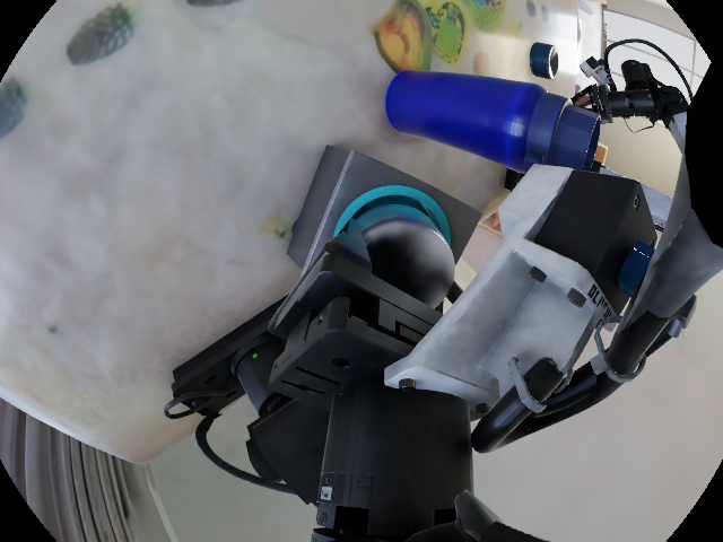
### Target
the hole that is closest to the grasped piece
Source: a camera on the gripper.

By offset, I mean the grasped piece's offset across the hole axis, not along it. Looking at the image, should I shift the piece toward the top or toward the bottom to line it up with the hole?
Shift it toward the top of the image.
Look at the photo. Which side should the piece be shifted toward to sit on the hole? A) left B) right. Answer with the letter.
B
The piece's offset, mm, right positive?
-2.6 mm
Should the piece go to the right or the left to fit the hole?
It should go to the right.
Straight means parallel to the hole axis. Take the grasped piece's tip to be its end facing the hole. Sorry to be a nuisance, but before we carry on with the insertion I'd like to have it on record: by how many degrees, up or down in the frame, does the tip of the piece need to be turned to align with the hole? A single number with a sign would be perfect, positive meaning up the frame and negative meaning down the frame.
-6°
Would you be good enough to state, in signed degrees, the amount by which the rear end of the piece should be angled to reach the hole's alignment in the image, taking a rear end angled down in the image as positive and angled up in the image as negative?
-6°
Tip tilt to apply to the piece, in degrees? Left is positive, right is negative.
+2°
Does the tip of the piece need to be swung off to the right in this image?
No.
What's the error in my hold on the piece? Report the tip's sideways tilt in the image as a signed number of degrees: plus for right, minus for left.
2°
